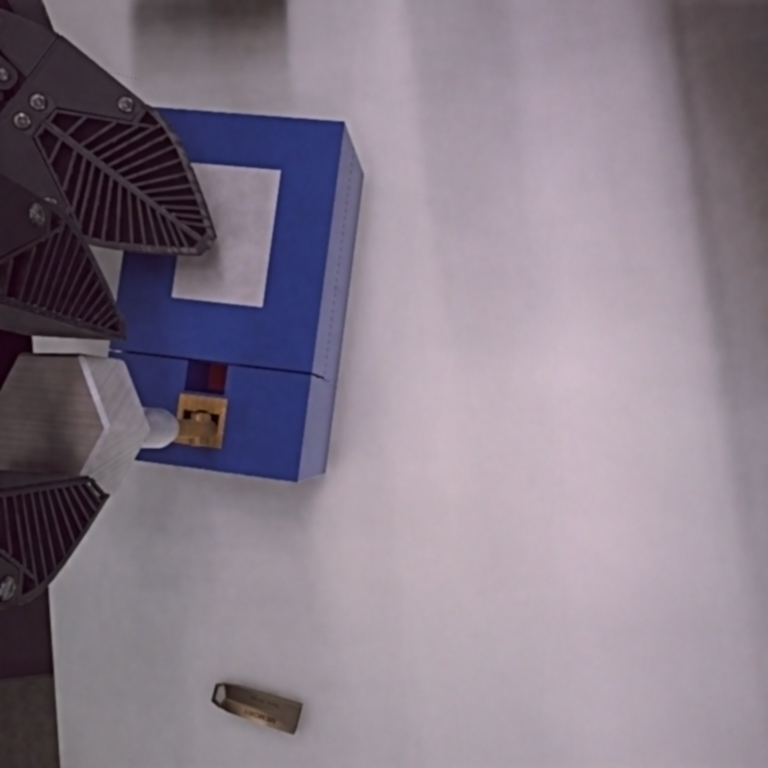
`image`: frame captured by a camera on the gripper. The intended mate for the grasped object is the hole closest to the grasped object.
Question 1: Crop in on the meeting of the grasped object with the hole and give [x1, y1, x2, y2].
[100, 320, 280, 500]
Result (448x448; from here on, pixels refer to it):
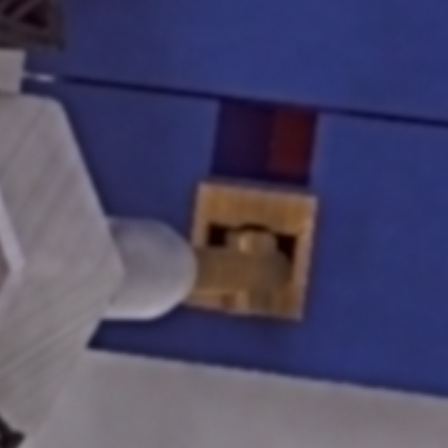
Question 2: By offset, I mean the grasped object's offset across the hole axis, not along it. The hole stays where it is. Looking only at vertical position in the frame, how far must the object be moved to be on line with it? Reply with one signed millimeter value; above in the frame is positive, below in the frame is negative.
+2.9 mm
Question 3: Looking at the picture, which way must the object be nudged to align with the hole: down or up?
Up
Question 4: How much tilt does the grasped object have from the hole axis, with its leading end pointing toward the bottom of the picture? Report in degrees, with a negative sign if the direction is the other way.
0
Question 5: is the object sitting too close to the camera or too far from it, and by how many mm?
too close to the camera, 8.0 mm
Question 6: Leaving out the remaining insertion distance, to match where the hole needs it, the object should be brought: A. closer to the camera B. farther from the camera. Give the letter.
B
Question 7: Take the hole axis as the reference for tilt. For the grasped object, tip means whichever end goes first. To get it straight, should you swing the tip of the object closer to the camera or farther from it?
farther
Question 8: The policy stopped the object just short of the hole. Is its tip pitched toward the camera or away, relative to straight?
Its tip is pitched toward the camera.
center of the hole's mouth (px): (249, 250)
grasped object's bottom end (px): (285, 272)
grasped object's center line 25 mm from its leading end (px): (168, 269)
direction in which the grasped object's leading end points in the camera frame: [0.36, 0.08, 0.93]
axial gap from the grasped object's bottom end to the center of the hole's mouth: 7.1 mm
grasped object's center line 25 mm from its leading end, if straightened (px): (215, 272)
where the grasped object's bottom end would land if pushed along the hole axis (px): (302, 272)
